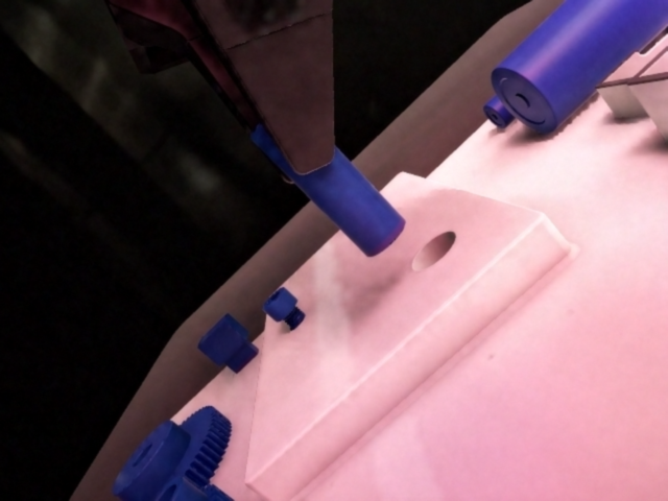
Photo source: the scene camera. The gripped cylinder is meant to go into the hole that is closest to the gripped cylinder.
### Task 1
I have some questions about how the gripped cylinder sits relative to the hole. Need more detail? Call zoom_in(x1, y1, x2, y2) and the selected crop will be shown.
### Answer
zoom_in(290, 90, 530, 330)
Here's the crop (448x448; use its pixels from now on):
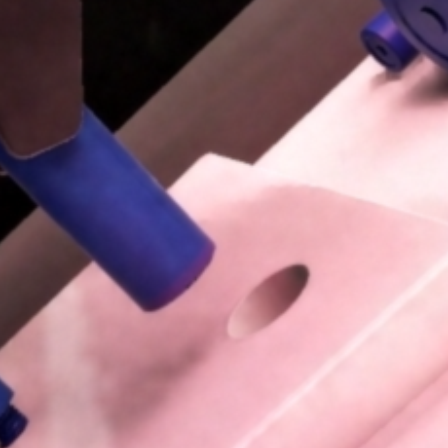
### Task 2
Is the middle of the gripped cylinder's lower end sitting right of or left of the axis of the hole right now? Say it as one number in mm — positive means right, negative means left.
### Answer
-8.0
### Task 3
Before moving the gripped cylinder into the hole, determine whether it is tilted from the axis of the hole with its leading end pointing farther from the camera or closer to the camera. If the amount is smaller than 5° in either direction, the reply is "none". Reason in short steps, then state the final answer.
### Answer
If it were straight, the gripped cylinder would be seen about 73° from end-on
It's seen about 75° from end-on
Its tail end leans 75 - 73 = 2° farther from the camera, so its leading end points closer to the camera
So: none
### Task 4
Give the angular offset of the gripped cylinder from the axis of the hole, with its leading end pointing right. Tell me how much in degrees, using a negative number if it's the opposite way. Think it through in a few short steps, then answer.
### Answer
Leading end at (180, 278)
20 mm back along its center line: (95, 191)
If it were straight, that would be at (96, 190)
The difference has a component of 1.6 px left
At about 6.37 px/mm, that's 1.6 / 6.37 = 0.3 mm
Its tail end leans asin(0.3 / 20) = 1° that way, so its leading end points right
So: +1
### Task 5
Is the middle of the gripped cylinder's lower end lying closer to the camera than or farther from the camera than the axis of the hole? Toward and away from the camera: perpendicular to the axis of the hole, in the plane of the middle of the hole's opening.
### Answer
Closer
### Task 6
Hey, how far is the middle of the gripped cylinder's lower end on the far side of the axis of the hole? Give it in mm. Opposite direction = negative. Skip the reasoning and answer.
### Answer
-2.9
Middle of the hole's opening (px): (267, 300)
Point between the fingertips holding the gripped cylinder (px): (44, 153)
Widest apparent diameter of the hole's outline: 100 px
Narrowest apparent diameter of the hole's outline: 38 px
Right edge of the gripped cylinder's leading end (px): (216, 244)
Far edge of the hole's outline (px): (253, 287)
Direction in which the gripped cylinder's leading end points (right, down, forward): [0.70, 0.69, 0.20]
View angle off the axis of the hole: 68°
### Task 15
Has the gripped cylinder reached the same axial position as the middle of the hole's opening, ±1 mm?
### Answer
No
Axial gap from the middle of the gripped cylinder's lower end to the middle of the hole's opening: 14.0 mm
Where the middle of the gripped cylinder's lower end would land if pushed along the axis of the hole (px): (235, 337)
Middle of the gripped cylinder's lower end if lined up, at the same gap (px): (213, 241)
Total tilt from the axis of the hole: 2°
